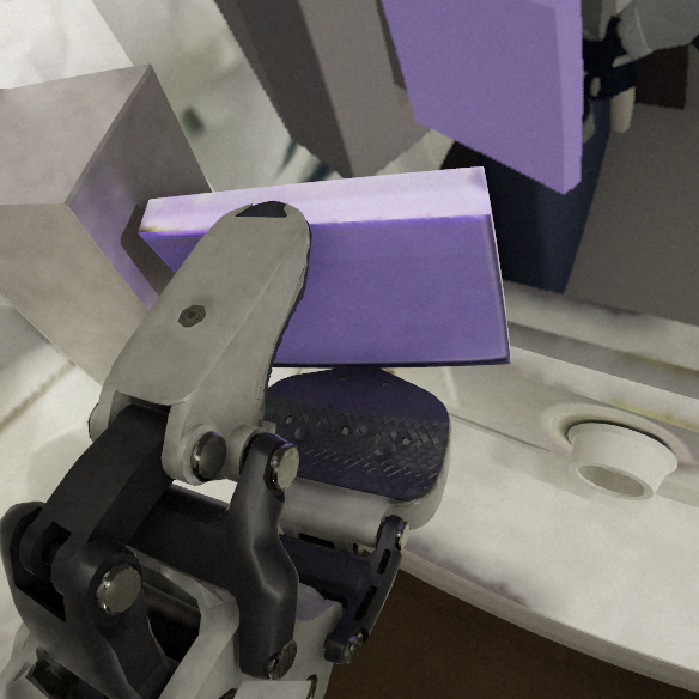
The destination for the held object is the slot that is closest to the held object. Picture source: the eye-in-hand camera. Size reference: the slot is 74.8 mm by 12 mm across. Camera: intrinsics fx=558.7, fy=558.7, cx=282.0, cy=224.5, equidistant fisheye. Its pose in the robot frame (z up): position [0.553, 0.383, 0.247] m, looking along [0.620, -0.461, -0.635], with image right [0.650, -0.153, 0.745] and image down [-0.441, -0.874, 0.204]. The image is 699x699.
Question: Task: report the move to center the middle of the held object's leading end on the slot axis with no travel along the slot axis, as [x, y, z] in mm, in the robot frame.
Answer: [-2.3, -2.3, 1.0]

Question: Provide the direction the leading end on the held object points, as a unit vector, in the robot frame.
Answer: [-0.36, -0.13, -0.92]

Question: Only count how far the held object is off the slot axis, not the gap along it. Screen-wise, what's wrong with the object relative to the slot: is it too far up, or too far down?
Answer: It's too far up on the screen.

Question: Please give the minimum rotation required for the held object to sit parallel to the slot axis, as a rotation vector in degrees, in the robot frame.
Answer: [7, 3, -3]

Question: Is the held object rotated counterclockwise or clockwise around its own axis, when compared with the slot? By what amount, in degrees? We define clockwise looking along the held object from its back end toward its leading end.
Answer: counterclockwise, 2 degrees

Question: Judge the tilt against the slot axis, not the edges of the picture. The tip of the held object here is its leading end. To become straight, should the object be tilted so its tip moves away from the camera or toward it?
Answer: It should be tilted so its tip moves toward the camera.

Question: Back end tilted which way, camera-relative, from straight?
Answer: Toward the camera.

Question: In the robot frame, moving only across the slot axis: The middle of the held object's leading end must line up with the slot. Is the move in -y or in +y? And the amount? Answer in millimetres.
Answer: -y, 2.3 mm

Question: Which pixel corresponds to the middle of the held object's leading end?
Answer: (213, 296)

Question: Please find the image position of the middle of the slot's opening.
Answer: (185, 305)

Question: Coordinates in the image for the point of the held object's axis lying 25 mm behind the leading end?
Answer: (294, 293)

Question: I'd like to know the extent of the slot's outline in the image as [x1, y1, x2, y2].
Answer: [124, 204, 228, 377]

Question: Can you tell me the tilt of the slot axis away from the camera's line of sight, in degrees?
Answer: 61 degrees

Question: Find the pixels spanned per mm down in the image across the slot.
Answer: 3.5

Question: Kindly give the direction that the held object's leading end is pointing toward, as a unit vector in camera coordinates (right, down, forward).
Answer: [-0.90, 0.08, 0.43]

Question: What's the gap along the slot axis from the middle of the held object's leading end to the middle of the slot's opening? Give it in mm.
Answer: 8.5 mm

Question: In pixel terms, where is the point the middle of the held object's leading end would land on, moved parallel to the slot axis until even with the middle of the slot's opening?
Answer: (187, 294)

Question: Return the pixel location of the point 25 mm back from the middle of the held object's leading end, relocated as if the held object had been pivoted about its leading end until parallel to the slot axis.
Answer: (297, 301)
